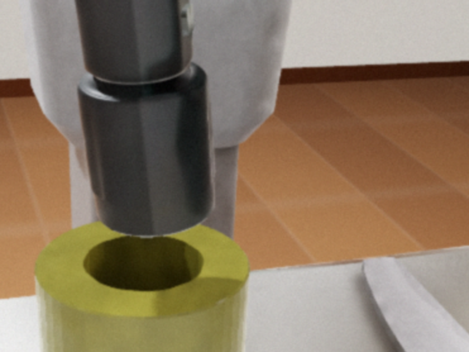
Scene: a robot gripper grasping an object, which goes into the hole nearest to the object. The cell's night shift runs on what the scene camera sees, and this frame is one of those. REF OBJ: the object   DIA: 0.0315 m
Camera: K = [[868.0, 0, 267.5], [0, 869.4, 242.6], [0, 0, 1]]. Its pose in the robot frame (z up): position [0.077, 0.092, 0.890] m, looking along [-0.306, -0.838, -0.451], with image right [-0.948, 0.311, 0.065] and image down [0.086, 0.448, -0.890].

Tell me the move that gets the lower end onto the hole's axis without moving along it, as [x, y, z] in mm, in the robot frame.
[1.3, -9.7, 0.0]
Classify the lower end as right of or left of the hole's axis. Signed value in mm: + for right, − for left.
3.2
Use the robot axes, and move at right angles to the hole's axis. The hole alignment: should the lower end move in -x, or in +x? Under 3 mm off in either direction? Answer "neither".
neither
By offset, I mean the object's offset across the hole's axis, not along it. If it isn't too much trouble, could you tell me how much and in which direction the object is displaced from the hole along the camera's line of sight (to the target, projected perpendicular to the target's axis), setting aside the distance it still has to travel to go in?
9.3 mm toward the camera
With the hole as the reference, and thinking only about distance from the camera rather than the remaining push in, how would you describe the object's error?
Closer to the camera than the target
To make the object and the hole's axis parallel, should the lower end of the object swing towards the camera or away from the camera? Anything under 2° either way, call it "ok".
Towards
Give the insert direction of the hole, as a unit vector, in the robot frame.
[0.00, 0.00, -1.00]
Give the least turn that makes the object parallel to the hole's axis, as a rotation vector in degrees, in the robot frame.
[2, -6, 0]
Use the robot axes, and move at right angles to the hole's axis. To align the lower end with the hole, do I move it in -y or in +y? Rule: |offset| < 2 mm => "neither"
-y
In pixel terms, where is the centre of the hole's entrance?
(144, 261)
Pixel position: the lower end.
(156, 208)
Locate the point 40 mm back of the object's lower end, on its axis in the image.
(140, 58)
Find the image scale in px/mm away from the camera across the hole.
1.7
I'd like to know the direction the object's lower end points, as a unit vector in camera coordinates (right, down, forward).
[0.03, 0.86, 0.51]
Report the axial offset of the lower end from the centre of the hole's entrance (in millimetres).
20.5 mm
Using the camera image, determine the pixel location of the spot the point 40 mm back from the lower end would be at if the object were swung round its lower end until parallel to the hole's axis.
(157, 55)
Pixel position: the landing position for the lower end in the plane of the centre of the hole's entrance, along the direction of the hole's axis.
(156, 277)
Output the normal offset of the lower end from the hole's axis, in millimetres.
9.8 mm
